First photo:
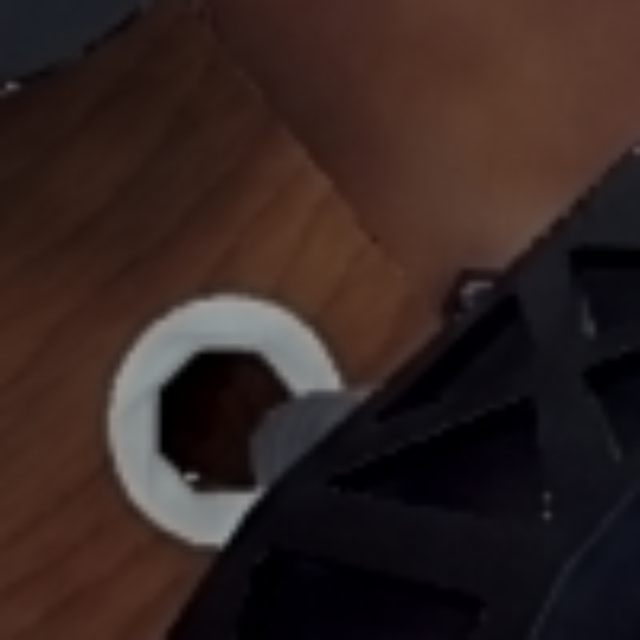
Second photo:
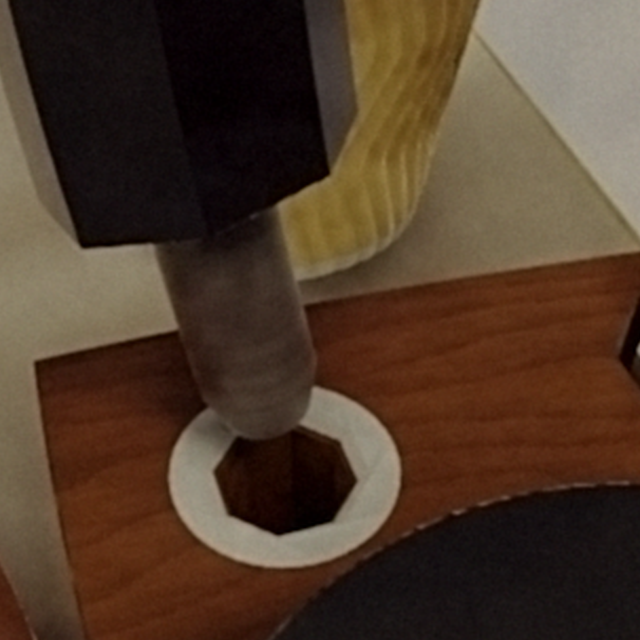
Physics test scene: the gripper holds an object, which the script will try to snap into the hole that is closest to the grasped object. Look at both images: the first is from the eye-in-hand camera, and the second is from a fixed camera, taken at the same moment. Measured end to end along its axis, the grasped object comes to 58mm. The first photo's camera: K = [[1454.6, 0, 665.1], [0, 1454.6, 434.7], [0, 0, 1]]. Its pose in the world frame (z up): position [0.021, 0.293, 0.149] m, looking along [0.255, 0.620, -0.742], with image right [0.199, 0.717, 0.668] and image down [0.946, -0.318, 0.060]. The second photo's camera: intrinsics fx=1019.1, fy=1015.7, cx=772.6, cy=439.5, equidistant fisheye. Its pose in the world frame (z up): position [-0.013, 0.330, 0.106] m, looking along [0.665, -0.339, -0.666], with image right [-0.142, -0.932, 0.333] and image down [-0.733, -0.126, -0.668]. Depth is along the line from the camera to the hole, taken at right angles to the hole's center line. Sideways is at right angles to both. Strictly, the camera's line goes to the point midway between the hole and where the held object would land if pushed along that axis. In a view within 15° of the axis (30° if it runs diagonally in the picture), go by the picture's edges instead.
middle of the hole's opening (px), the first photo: [233, 422]
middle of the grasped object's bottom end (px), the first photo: [285, 450]
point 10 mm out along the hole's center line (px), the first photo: [293, 429]
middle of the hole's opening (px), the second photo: [284, 468]
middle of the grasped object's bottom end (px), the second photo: [269, 410]
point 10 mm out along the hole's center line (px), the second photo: [283, 384]
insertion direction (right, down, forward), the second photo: [-0.33, 0.67, 0.67]
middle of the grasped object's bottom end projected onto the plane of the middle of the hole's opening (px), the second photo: [270, 441]
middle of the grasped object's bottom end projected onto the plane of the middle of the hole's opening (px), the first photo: [262, 447]

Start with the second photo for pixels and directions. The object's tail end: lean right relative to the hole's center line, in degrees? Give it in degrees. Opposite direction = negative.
-13

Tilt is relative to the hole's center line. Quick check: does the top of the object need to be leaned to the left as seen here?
No.

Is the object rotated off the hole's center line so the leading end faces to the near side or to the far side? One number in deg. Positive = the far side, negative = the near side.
-5

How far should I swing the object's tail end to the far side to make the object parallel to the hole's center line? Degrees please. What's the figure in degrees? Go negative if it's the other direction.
-5

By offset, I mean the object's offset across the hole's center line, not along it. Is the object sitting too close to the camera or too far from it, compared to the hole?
Too far

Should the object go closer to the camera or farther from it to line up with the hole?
Closer

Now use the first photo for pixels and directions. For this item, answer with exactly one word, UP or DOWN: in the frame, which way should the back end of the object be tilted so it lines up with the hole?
DOWN

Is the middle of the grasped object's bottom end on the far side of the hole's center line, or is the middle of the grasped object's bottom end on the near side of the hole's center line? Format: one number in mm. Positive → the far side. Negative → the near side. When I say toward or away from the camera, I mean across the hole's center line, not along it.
2.8

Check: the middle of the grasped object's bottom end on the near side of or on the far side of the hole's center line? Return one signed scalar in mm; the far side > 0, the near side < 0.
2.8
